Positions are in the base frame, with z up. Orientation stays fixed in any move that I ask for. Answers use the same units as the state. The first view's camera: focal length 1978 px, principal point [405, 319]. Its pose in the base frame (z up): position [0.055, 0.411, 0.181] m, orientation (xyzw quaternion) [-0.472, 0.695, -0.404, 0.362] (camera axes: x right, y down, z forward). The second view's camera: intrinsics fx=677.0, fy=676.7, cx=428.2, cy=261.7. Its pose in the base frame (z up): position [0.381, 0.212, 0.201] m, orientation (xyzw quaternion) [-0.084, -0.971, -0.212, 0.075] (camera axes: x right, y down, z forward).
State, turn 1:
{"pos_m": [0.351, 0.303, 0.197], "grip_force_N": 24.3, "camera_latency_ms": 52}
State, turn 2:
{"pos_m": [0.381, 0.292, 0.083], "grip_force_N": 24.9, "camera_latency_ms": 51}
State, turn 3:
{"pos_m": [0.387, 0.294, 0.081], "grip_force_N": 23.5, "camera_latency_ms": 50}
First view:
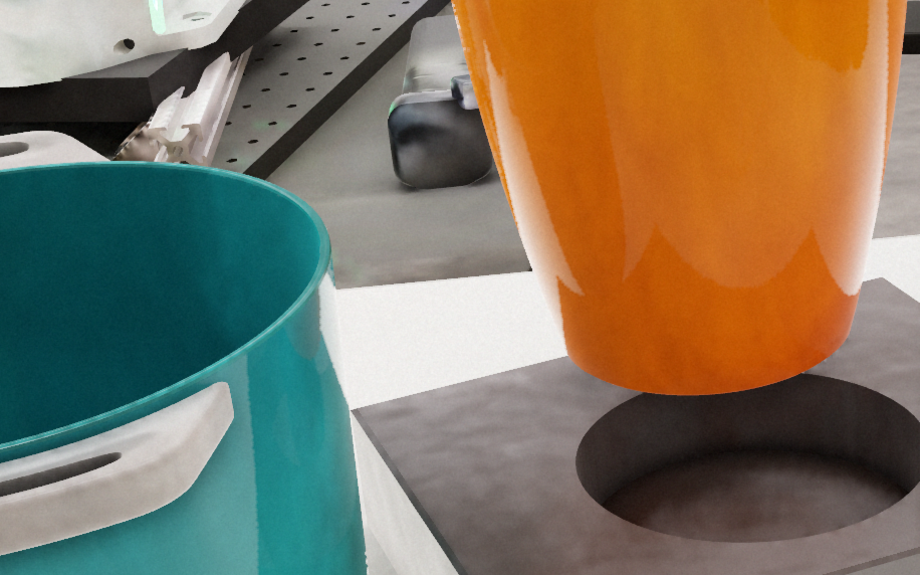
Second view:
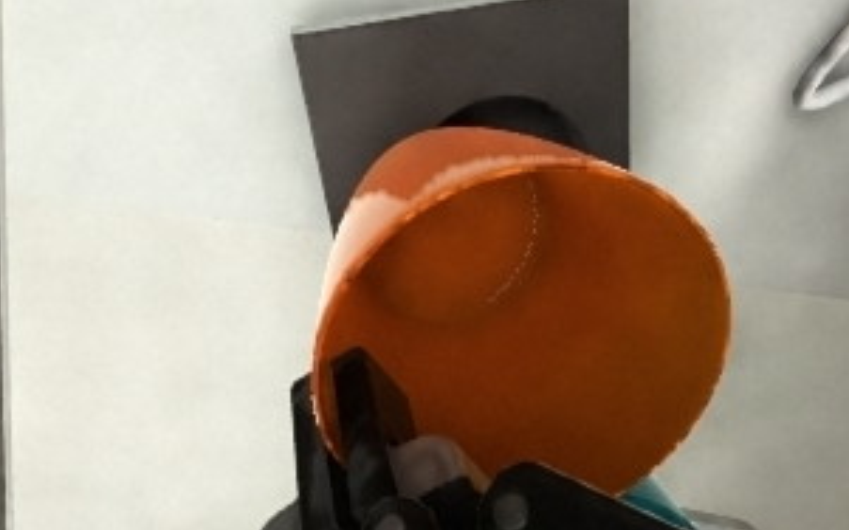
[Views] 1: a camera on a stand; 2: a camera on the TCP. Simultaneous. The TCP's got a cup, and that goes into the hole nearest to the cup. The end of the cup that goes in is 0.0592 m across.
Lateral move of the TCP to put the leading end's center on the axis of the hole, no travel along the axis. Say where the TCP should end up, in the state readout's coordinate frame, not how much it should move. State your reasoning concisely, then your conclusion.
Now at [0.387, 0.294, 0.081]
Move by [-0.021, 0.002, 0.000]
x: 0.387 - 0.021 = 0.366
y: 0.294 + 0.002 = 0.296
z: 0.081 + 0.000 = 0.081
So: [0.366, 0.296, 0.081]
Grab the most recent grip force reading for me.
23.5 N
